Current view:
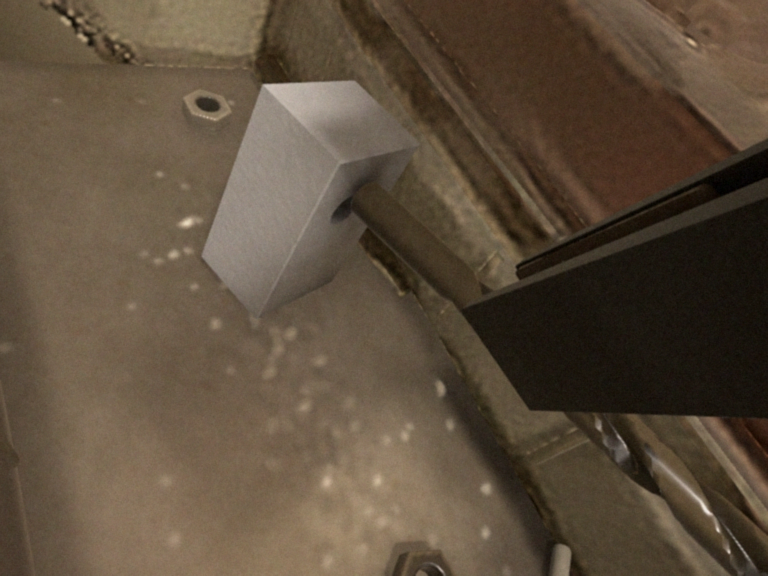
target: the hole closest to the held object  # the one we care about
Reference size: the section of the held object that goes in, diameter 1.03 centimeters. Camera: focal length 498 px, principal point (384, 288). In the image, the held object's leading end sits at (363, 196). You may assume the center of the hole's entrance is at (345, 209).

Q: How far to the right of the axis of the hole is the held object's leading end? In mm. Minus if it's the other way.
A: 5.9
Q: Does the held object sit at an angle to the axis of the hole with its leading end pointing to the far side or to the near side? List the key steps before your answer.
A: If it were straight, the held object would be seen about 70° from end-on
It's seen about 63° from end-on
Its tail end leans 70 - 63 = 7° to the near side, so its leading end points to the far side
So: Far side
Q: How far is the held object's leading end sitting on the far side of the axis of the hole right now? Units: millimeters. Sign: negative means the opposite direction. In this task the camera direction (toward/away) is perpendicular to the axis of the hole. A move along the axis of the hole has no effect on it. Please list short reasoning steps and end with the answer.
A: Leading end at (363, 196), hole at (345, 209)
Gap along the axis ≈ 1.9 mm
Pushed straight in, it lands at (358, 191)
Its miss has a component of 3.5 px to the near side
Scale that way ≈ 1.35 px/mm
Offset = 3.5 / 1.35 = 2.6 mm
So: -2.6
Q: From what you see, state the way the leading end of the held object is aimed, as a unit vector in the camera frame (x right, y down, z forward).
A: [-0.67, -0.67, 0.32]
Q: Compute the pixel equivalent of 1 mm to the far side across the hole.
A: 1.3
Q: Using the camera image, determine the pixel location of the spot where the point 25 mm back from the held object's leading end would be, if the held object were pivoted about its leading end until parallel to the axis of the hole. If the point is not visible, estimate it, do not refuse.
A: (428, 262)
